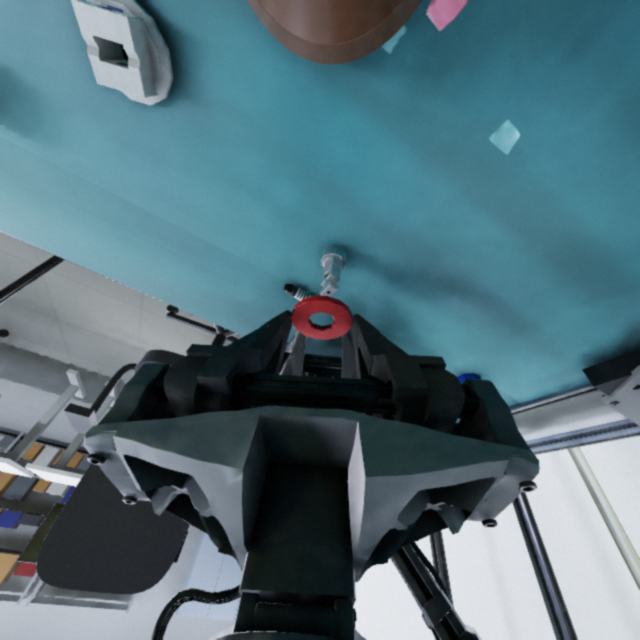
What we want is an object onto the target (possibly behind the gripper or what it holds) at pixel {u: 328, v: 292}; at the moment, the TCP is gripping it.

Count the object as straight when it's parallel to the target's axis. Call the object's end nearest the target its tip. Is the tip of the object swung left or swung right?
It's swung left.
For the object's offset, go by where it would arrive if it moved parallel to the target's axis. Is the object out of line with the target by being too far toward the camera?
No
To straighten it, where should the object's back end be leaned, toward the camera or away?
It should be leaned toward the camera.
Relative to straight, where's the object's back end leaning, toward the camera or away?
It's leaning away from the camera.
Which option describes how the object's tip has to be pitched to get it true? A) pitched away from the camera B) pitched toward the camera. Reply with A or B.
A
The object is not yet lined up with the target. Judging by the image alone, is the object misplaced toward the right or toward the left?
Toward the left
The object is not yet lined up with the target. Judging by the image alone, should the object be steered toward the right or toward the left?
Toward the right
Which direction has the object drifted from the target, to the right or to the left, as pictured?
It has drifted to the left.
